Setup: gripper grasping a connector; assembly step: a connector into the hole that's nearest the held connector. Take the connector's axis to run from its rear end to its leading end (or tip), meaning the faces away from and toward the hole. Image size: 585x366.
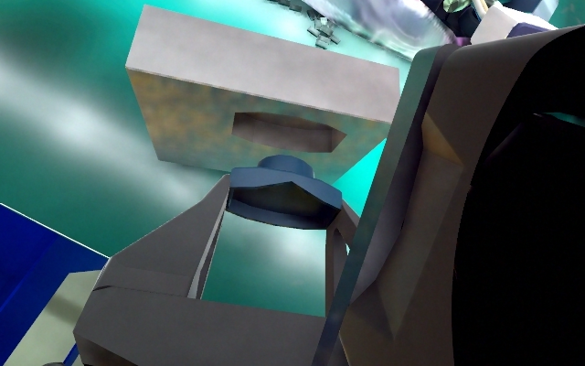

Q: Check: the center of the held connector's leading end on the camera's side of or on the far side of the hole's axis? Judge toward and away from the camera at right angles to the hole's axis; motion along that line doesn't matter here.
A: Far side

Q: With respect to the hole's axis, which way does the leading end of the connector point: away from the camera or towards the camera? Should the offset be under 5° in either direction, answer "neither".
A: Away

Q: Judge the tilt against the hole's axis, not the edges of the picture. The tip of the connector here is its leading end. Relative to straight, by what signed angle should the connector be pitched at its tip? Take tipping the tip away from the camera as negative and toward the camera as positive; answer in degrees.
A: +16°
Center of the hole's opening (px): (287,134)
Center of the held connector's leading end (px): (285,169)
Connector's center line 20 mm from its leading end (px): (282,203)
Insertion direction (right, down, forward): [0.08, -0.94, 0.34]
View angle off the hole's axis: 62°
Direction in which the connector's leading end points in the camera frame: [0.06, -0.81, 0.59]
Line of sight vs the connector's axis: 52°
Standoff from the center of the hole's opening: 18 mm
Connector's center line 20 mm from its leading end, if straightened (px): (282,208)
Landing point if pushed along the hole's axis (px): (288,136)
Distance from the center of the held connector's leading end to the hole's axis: 3 mm
